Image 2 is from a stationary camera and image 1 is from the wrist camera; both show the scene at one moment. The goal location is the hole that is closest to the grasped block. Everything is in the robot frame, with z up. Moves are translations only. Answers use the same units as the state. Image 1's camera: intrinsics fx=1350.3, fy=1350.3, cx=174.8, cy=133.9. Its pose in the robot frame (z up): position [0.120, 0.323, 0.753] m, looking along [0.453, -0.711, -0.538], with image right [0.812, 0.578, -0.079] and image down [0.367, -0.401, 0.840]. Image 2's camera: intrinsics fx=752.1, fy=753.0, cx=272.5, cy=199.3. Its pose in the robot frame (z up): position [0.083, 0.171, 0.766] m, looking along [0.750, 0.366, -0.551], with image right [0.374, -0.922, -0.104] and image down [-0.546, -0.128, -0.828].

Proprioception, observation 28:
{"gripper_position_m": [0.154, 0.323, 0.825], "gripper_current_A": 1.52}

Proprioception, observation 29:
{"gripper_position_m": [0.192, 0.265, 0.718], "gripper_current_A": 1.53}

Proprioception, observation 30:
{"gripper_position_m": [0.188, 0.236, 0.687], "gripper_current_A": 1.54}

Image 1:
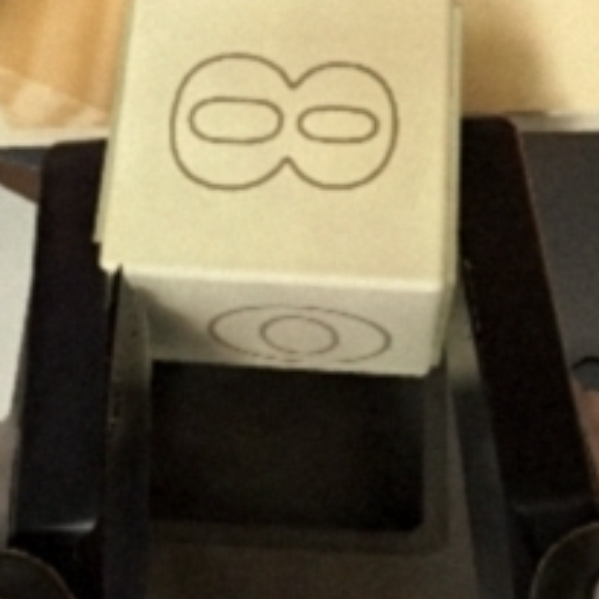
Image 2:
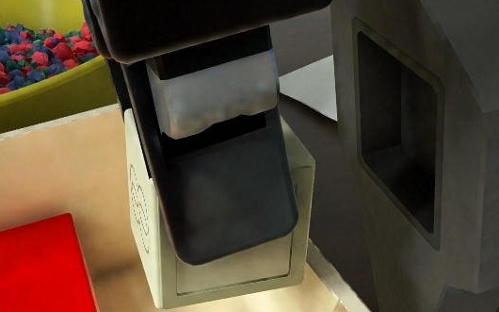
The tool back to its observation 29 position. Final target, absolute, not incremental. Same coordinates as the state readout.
[0.192, 0.265, 0.718]
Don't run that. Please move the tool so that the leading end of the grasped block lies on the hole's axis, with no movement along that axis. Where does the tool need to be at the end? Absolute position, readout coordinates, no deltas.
[0.186, 0.235, 0.695]
